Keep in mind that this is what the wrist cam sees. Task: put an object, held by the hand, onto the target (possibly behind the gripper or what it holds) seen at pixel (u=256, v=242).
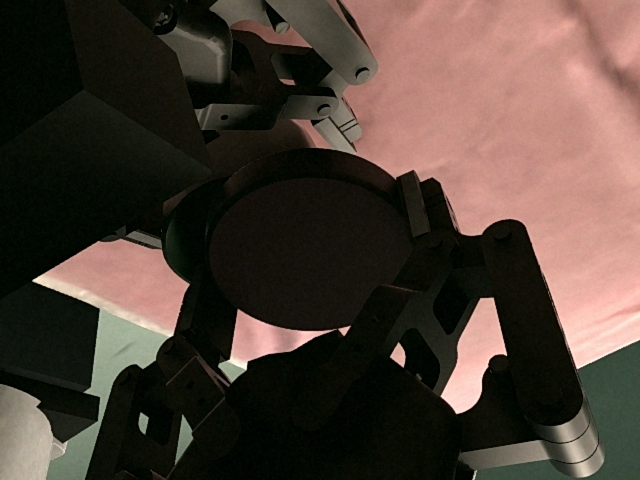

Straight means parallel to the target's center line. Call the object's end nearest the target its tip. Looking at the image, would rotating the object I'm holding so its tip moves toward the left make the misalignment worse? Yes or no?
No
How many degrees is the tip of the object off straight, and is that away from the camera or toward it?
9°, away from the camera
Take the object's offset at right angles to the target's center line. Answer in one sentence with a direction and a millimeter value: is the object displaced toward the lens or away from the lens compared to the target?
It is displaced 6.6 mm toward the lens.
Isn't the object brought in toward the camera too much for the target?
Yes
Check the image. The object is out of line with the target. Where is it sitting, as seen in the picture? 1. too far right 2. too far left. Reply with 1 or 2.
1
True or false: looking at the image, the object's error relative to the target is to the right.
True
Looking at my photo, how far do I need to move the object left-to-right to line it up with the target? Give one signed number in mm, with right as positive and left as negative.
-22.3 mm
